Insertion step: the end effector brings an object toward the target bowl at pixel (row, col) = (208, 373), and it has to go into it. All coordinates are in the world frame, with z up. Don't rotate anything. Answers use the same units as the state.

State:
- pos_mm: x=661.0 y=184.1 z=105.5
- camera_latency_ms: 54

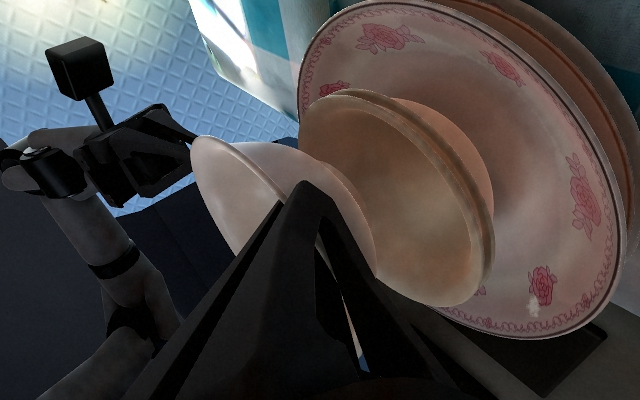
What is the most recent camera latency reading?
54 ms

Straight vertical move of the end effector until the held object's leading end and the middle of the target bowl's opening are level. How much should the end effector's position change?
x=0.0 y=0.0 z=-10.7

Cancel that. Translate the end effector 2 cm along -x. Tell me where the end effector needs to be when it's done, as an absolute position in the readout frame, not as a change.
x=641.0 y=184.1 z=105.5
